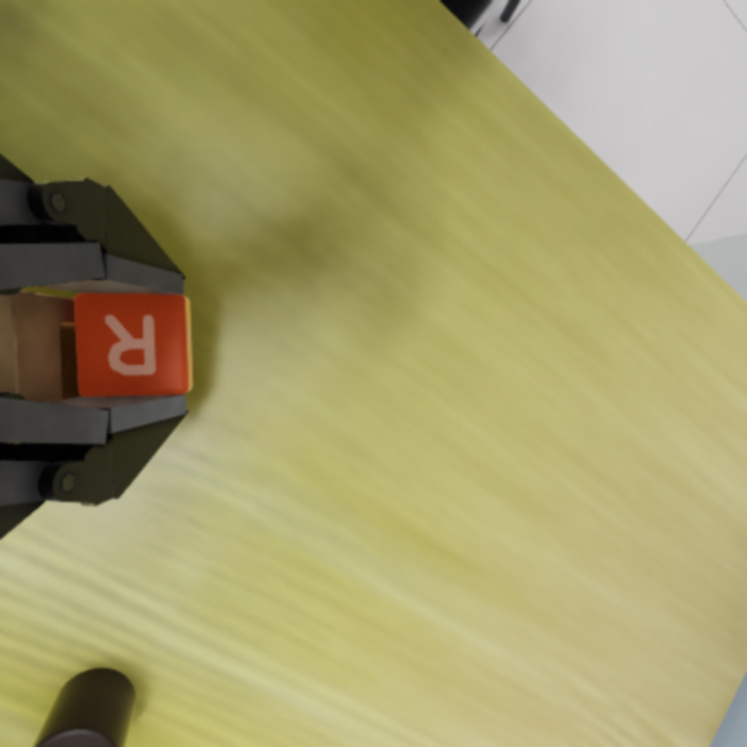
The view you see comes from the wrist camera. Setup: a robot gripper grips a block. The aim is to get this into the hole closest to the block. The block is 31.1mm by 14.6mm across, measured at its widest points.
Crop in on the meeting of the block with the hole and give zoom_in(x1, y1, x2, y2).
zoom_in(0, 180, 340, 520)
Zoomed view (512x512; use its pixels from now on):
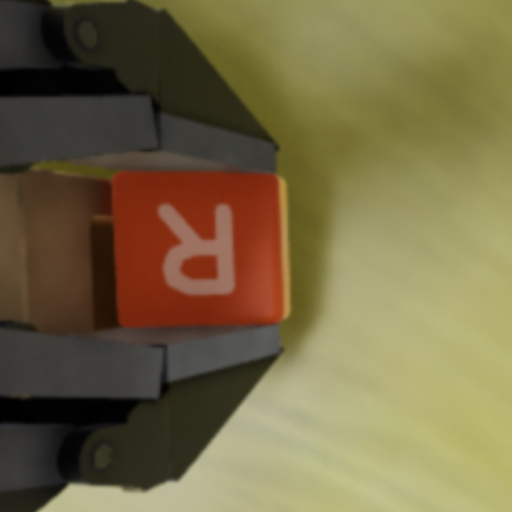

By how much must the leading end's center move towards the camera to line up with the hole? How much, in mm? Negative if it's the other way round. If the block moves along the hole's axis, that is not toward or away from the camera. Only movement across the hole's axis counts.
1.2

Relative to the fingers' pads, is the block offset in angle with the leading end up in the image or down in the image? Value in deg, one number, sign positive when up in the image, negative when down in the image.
-0.7

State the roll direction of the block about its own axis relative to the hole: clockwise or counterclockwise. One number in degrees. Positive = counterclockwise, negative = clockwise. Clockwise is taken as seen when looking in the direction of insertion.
0.4

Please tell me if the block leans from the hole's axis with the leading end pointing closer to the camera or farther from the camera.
closer

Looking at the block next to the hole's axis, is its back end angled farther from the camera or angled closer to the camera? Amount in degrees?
farther, 11.9°

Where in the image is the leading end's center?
(123, 250)

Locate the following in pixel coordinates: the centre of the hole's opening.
(115, 296)

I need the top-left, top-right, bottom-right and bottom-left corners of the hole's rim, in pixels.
(89, 214), (133, 218), (139, 370), (96, 383)

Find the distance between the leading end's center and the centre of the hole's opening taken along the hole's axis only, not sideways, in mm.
1.2 mm

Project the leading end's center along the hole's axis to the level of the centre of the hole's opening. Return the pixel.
(118, 250)

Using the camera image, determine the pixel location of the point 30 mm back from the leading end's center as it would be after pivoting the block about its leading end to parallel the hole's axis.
(272, 248)
